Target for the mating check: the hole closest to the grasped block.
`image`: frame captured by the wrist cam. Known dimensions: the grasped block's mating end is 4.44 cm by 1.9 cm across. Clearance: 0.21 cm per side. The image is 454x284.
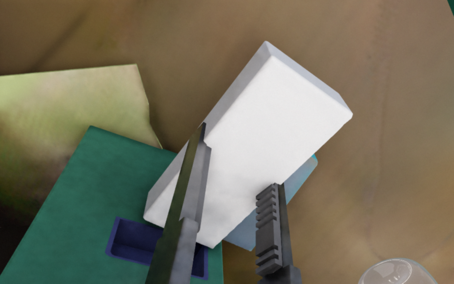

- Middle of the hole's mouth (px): [161, 247]
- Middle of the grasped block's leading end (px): [179, 222]
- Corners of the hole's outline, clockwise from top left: [120, 218], [204, 242], [203, 277], [109, 254]
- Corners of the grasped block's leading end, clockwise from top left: [147, 194], [212, 223], [212, 250], [141, 220]
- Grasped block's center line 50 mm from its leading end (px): [232, 163]
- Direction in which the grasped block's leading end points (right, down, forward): [-0.58, 0.68, 0.44]
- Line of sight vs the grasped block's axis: 49 degrees
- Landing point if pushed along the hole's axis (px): [176, 229]
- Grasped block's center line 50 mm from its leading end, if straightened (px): [216, 154]
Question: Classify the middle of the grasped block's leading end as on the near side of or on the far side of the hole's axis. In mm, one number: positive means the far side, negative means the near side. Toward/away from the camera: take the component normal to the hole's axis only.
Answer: +16.8
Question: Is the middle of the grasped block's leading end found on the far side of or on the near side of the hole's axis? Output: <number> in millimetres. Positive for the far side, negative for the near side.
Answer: +16.8
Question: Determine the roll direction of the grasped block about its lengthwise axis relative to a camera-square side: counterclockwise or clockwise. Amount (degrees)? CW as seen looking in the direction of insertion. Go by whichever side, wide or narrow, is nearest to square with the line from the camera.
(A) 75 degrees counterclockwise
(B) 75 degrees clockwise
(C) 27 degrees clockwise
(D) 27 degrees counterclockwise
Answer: D
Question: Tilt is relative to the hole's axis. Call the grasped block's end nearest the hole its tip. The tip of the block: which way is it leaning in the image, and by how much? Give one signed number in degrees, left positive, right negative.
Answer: 10°
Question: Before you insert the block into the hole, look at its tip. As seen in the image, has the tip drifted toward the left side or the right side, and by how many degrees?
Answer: The left side, 10 degrees
